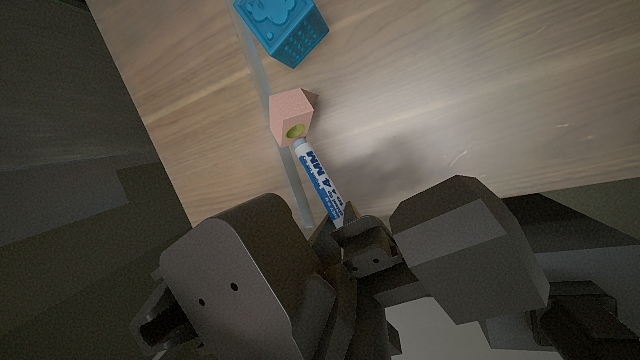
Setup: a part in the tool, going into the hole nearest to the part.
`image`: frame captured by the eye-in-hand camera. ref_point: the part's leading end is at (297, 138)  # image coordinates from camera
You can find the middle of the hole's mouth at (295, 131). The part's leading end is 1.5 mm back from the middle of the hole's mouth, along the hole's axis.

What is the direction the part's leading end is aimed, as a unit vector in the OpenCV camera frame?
[-0.49, -0.86, 0.15]
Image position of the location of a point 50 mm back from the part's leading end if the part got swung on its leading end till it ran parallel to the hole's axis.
(322, 182)
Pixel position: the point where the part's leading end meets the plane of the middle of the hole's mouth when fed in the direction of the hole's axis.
(296, 137)
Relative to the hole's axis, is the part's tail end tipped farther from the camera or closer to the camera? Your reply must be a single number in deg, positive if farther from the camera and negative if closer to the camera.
5
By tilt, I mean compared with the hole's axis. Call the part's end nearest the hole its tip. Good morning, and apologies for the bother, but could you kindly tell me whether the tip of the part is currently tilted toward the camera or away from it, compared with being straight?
Toward
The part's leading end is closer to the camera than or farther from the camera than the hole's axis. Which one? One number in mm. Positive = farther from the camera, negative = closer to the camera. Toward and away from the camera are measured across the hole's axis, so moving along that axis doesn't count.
11.5
